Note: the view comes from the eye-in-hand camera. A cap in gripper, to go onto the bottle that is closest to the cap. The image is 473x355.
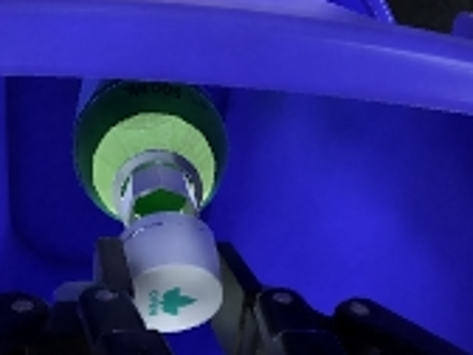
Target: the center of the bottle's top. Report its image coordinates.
(161, 219)
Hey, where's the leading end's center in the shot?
(165, 247)
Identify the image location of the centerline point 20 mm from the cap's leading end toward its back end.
(172, 300)
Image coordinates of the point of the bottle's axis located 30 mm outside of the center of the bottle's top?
(168, 271)
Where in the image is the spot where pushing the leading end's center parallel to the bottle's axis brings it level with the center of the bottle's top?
(162, 225)
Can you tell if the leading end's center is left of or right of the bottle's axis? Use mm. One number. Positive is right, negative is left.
0.1
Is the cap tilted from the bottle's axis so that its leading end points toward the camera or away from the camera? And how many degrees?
Toward, 15 degrees
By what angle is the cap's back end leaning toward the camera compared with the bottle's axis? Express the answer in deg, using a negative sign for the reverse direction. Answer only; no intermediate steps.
-15
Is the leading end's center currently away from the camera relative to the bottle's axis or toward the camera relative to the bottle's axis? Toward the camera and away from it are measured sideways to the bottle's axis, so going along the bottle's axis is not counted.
Away
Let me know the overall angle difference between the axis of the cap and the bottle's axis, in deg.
15 degrees
